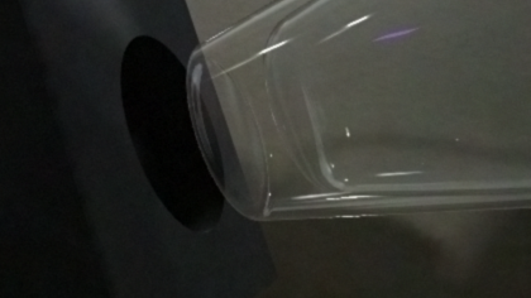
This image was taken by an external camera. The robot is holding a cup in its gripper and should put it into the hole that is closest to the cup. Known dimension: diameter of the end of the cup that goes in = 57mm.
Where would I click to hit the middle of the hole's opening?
[176, 131]
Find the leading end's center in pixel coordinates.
[229, 131]
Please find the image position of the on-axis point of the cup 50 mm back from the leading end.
[449, 66]
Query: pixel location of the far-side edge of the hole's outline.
[211, 121]
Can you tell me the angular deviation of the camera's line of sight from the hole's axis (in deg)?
68 degrees
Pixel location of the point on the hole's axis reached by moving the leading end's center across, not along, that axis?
[223, 116]
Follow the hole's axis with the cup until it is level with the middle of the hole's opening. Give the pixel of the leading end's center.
[182, 145]
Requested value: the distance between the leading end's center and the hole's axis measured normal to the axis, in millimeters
4.3 mm
